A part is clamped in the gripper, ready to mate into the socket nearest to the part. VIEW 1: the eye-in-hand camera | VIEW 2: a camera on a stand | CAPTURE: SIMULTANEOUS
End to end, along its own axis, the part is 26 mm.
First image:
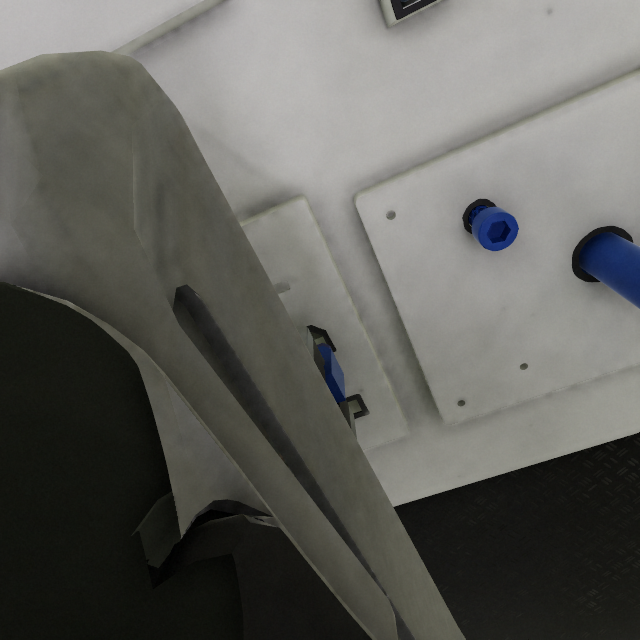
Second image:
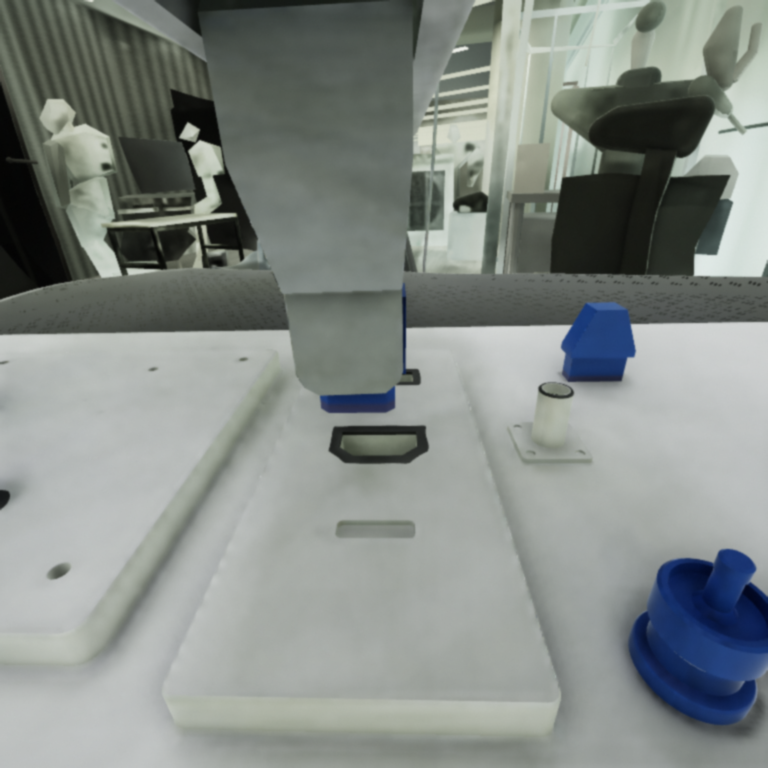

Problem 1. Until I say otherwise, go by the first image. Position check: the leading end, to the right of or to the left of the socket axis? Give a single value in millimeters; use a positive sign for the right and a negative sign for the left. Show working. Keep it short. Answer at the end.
Leading end at (311, 356), socket at (303, 346)
Gap along the axis ≈ 10.6 mm
Pushed straight in, it lands at (312, 342)
Its miss has a component of 9.0 px to the right
Scale that way ≈ 2.46 px/mm
Offset = 9.0 / 2.46 = 3.7 mm
Final answer: +3.7
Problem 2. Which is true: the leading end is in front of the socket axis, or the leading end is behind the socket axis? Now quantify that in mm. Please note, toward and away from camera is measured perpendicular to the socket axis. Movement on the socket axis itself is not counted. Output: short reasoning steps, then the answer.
The first image: leading end at (311, 356), socket at (303, 346)
The second image: leading end at (358, 404), socket at (378, 443)
Let g be the gap along the axis, d the offset away from the first image's camera, and s the offset to the right in the first image
s ≈ 3.6 mm
In the first image it looks 3.7 mm out along the axis: 0.51 g + 0.86 d - 0.02 s = 3.7
In the second image it looks 8.9 mm out along the axis: 0.83 g + 0.48 d + 0.29 s = 8.9
Solving: g = 10.5 mm, d = -1.9 mm
Final answer: in front, 1.9 mm
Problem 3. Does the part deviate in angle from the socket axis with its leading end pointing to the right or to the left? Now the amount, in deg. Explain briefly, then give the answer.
Leading end at (311, 356)
10 mm back along its center line: (311, 371)
If it were straight, that would be at (311, 370)
The difference has a component of 0.2 px to the left
At about 2.73 px/mm, that's 0.2 / 2.73 = 0.1 mm
Its back end leans asin(0.1 / 10) = 1° that way, so its leading end points to the right
Final answer: right, 1°
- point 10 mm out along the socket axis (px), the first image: (302, 359)
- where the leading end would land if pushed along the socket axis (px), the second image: (361, 443)
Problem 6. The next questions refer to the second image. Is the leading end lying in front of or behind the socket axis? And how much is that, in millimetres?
behind, 0.3 mm
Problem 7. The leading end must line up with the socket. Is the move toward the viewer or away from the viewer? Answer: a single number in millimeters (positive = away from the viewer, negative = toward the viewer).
-0.3
